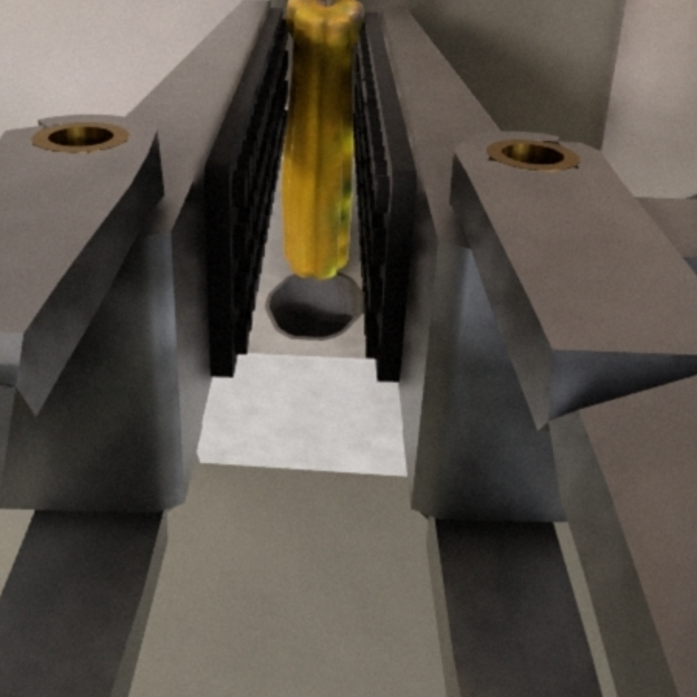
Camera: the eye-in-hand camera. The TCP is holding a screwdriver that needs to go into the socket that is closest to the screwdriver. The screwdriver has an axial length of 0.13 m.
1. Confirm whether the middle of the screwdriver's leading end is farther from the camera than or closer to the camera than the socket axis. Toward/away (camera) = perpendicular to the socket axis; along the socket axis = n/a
farther

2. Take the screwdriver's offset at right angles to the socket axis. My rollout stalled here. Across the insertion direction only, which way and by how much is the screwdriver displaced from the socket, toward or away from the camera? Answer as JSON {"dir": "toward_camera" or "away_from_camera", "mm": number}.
{"dir": "away_from_camera", "mm": 8.6}

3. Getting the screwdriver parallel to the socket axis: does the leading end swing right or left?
right

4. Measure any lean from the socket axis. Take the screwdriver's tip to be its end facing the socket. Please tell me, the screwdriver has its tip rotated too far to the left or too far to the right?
Too far to the left.

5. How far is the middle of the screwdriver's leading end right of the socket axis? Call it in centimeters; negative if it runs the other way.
+0.12

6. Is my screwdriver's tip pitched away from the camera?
Yes.

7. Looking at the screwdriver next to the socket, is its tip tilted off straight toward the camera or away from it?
Its tip is tilted off away from the camera.

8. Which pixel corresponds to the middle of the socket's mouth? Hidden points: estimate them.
[315, 302]

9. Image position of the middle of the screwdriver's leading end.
[316, 262]

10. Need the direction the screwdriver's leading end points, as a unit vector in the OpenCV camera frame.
[-0.05, 0.69, 0.72]

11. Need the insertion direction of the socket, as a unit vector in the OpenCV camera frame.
[0.07, 0.73, 0.68]

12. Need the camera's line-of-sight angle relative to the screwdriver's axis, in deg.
42.6 degrees

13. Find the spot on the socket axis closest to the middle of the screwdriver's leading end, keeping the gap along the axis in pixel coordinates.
[314, 293]

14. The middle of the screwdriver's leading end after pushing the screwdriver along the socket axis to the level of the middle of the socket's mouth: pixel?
[317, 271]
